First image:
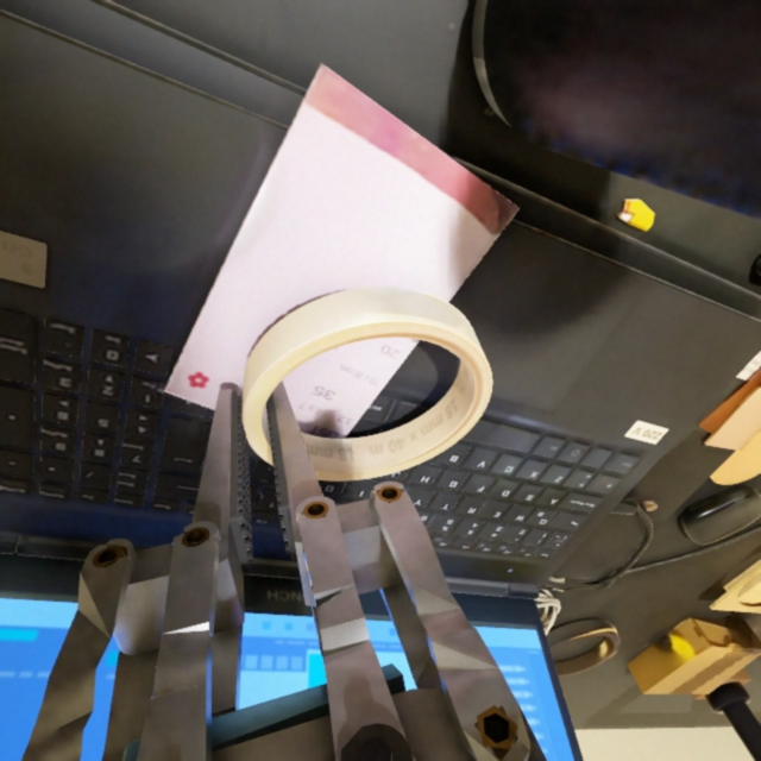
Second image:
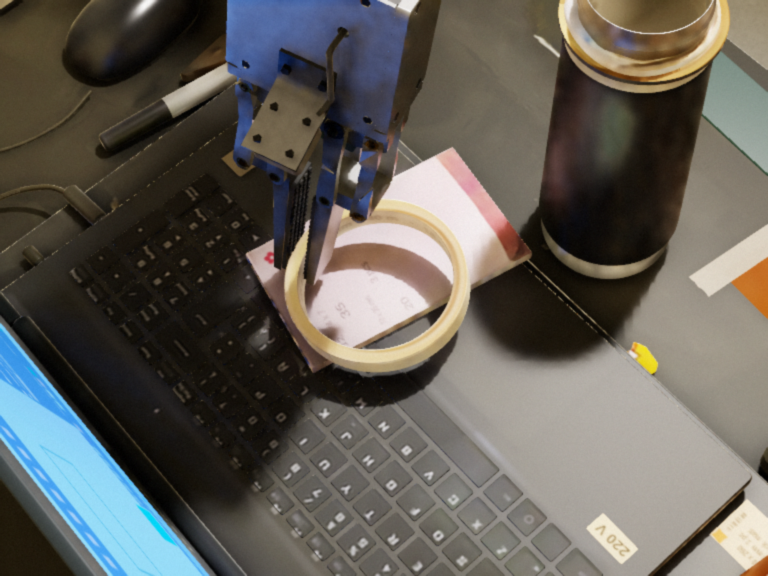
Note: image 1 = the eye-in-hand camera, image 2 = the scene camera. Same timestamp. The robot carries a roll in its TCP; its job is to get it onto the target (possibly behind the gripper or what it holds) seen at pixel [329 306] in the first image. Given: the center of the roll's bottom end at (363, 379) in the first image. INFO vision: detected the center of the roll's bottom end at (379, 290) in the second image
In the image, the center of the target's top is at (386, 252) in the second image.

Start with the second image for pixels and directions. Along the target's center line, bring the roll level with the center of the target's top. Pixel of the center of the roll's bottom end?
(381, 301)
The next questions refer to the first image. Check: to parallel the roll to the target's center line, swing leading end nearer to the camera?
no
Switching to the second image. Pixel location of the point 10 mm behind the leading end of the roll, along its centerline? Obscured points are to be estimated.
(377, 284)
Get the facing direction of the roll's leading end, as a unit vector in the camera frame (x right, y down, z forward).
[0.13, 0.30, 0.94]
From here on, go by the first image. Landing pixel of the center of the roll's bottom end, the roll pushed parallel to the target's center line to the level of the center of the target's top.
(359, 363)
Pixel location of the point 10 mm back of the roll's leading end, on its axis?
(366, 397)
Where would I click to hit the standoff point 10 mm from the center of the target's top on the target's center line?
(331, 317)
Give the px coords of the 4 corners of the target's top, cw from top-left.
(322, 58), (521, 208), (333, 455), (159, 393)
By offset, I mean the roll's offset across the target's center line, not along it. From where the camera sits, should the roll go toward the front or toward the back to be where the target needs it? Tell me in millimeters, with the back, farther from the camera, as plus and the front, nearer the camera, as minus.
-29.7 mm
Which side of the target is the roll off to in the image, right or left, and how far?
Right, 7.9 mm
